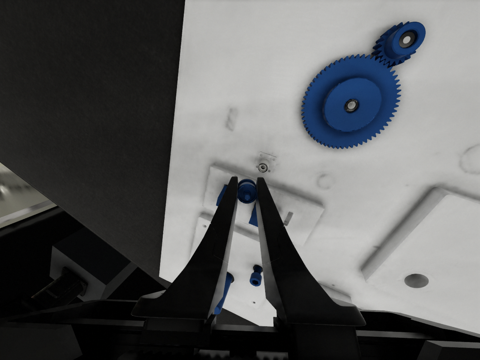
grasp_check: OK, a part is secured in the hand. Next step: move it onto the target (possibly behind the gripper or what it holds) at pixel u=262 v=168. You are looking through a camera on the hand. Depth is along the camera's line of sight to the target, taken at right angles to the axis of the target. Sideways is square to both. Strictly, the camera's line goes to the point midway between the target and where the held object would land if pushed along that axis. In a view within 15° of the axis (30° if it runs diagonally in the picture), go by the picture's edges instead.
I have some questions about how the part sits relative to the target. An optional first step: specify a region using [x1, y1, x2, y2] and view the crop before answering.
[190, 120, 290, 220]
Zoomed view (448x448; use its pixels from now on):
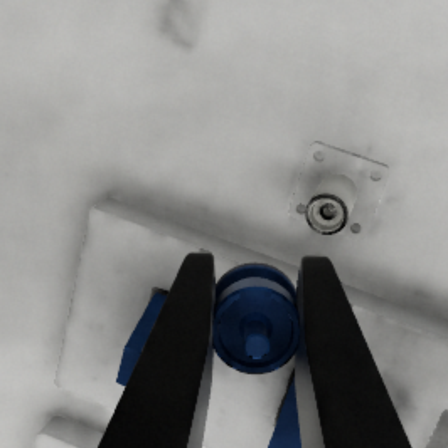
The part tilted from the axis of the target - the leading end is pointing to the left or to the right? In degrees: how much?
8° left
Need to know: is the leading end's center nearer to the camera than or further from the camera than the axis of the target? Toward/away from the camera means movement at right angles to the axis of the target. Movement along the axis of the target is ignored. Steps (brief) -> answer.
Leading end at (254, 305), target at (326, 215)
Gap along the axis ≈ 32.6 mm
Pushed straight on, it lands at (293, 238)
Its miss has a component of 35.8 px further from the camera
Scale that way ≈ 4.76 px/mm
Offset = 35.8 / 4.76 = 7.5 mm
Answer: further
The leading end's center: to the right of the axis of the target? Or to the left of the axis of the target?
left
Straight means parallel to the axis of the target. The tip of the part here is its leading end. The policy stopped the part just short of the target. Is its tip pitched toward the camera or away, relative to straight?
Its tip is pitched away from the camera.
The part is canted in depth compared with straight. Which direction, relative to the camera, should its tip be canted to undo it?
Toward the camera
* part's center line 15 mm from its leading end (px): (255, 332)
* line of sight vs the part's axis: 15°
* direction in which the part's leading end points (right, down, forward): [0.03, -0.21, 0.98]
